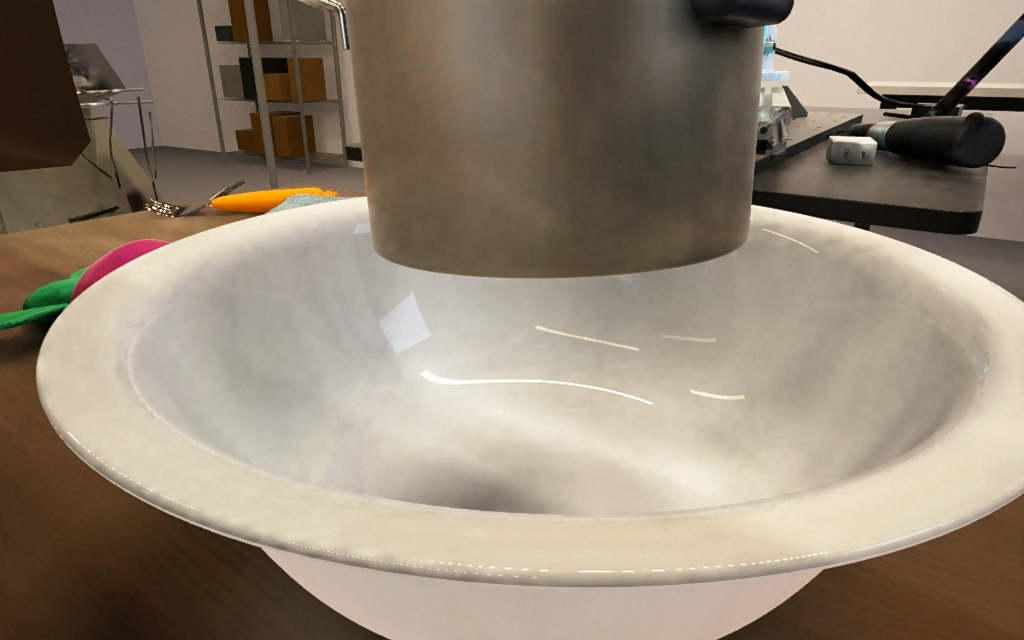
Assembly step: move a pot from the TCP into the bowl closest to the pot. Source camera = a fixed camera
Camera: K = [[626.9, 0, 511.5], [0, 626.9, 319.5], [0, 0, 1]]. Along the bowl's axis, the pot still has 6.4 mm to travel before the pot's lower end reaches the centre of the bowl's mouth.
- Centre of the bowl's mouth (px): [540, 262]
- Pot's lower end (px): [556, 237]
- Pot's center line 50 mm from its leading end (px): [552, 18]
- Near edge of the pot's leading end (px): [557, 281]
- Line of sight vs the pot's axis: 80 deg
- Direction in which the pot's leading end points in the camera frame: [0.04, 0.95, 0.30]
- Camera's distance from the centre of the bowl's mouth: 15.9 cm
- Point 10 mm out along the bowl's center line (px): [541, 224]
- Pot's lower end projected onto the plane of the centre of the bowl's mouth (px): [555, 262]
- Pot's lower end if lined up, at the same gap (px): [541, 238]
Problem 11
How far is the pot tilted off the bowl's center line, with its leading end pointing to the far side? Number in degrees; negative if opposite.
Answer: -5
